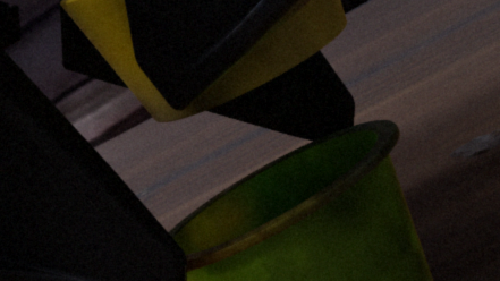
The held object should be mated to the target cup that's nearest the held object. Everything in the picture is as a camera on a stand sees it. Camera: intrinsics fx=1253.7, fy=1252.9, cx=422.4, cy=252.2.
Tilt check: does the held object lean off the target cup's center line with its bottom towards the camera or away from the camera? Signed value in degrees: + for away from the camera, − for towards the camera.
3
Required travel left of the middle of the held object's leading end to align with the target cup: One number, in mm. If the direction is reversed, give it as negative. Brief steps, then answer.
Bottom at (251, 70), target cup at (271, 189)
Gap along the axis ≈ 22.3 mm
Pushed straight in, it lands at (306, 166)
Its miss has a component of 41.4 px right
Scale that way ≈ 4.97 px/mm
Offset = 41.4 / 4.97 = 8.3 mm
So: 8.3
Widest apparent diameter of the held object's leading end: 217 px
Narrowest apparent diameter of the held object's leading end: 34 px
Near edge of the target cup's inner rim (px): (282, 213)
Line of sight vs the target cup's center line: 79°
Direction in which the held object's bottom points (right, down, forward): [0.43, 0.84, 0.34]
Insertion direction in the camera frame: [0.46, 0.84, 0.29]
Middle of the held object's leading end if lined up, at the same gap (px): (215, 92)
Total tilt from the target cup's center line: 3°
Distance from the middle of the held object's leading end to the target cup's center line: 8.9 mm
